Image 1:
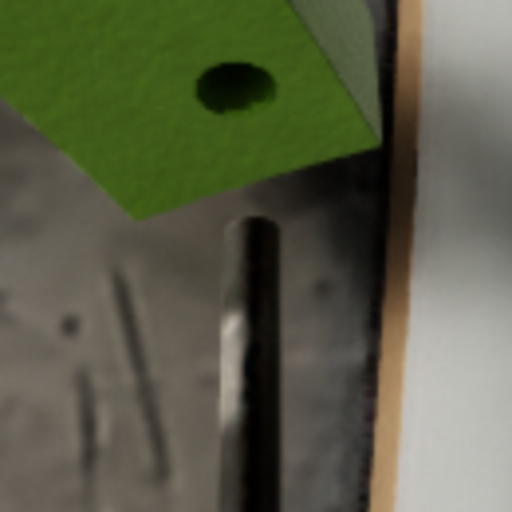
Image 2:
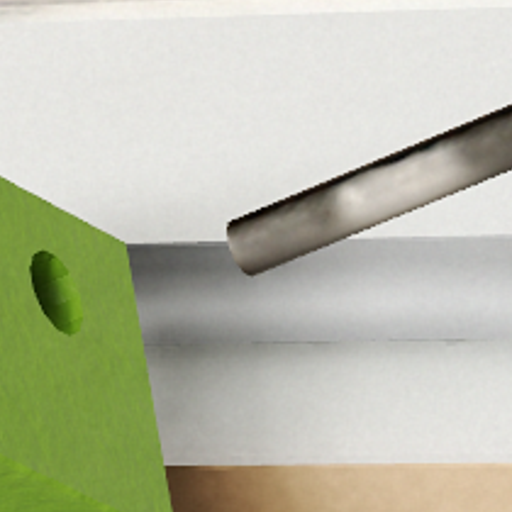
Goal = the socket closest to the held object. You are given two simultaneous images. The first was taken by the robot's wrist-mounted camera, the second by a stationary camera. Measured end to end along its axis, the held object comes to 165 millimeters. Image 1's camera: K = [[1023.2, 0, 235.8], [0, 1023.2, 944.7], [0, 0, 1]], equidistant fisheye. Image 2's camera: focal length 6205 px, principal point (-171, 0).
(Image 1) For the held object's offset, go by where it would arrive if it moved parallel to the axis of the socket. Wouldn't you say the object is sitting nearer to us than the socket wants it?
No
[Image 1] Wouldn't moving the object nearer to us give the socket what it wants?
Yes
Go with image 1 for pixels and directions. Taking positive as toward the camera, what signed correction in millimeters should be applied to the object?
+6 mm
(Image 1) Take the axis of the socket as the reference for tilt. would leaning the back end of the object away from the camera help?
no
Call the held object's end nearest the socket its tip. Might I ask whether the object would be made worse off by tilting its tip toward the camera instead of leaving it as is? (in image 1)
Yes
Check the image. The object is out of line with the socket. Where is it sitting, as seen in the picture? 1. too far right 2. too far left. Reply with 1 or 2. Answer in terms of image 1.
1
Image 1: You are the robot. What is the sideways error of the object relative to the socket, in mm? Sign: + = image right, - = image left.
+3 mm
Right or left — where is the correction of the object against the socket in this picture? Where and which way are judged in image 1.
Left
